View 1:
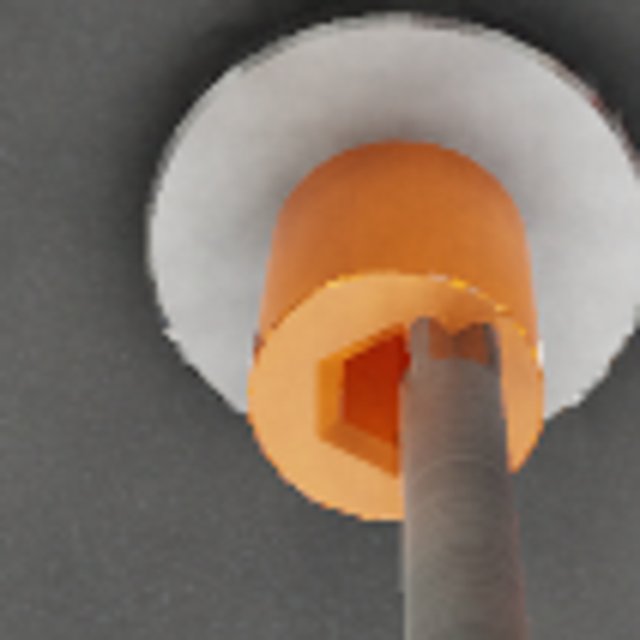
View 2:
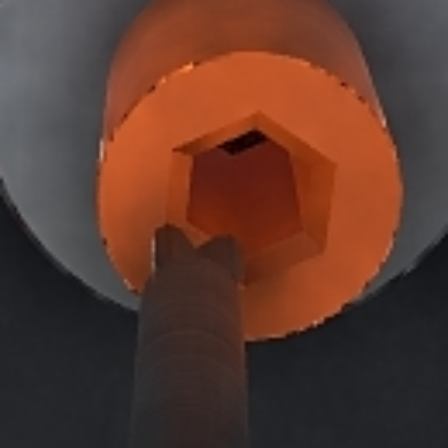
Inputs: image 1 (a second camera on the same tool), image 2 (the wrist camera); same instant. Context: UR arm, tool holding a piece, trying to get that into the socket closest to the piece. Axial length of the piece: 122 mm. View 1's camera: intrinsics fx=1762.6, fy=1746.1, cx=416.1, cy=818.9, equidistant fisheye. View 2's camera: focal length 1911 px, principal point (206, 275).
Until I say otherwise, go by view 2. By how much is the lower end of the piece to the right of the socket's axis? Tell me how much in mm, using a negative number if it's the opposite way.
-5.6
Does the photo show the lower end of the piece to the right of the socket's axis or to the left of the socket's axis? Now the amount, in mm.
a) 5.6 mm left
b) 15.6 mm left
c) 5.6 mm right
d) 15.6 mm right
a
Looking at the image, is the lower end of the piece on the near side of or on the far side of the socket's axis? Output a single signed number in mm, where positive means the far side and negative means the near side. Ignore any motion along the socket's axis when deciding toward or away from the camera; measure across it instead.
5.5
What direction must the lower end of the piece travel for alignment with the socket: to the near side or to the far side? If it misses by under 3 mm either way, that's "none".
near side
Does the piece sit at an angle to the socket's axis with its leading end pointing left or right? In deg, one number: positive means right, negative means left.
0.9
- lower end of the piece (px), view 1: (449, 347)
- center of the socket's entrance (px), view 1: (396, 402)
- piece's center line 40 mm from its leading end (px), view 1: (465, 609)
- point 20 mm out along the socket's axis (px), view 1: (394, 521)
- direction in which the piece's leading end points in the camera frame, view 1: [-0.01, -0.70, 0.71]
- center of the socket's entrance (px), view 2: (249, 201)
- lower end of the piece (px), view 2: (192, 262)
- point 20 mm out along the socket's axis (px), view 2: (258, 286)
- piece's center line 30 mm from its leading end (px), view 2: (189, 406)
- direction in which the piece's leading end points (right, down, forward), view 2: [0.00, -0.38, 0.92]
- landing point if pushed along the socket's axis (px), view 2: (192, 260)
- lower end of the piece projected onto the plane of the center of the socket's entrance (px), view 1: (449, 345)
